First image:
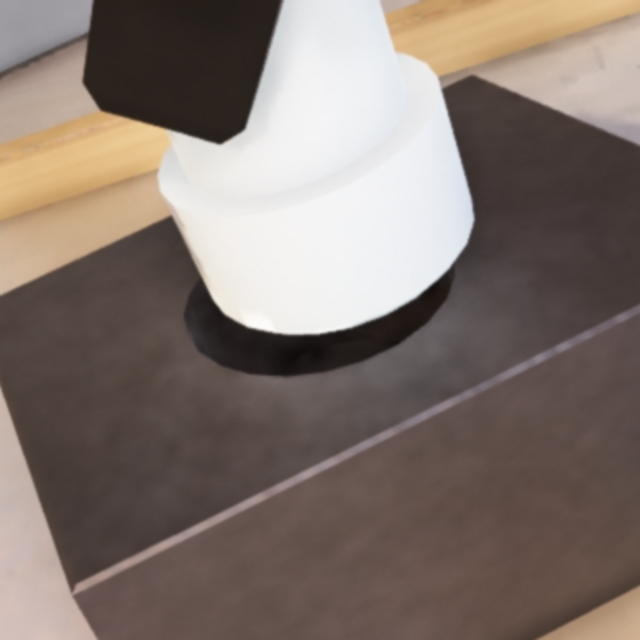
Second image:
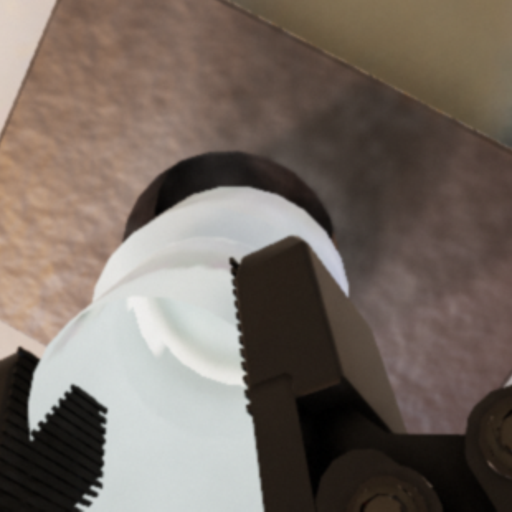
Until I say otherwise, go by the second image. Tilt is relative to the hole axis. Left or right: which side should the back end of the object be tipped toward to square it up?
Right

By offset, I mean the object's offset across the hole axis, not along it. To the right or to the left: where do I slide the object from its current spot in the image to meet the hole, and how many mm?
To the left, 3.6 mm

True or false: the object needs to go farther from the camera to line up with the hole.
False
